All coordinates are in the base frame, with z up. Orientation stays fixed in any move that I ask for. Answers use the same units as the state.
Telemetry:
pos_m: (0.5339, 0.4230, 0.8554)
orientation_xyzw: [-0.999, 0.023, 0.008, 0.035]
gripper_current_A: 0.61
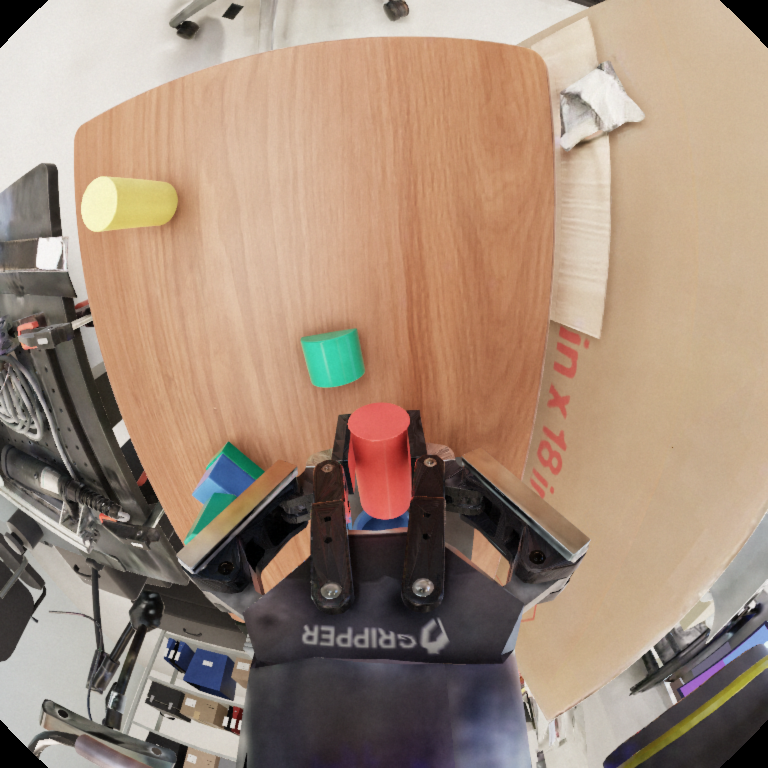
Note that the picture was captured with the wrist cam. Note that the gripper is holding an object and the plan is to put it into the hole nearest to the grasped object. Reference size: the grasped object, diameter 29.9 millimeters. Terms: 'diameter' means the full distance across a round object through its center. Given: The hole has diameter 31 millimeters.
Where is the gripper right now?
(0.5339, 0.4230, 0.8554)
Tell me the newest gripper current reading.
0.61 A
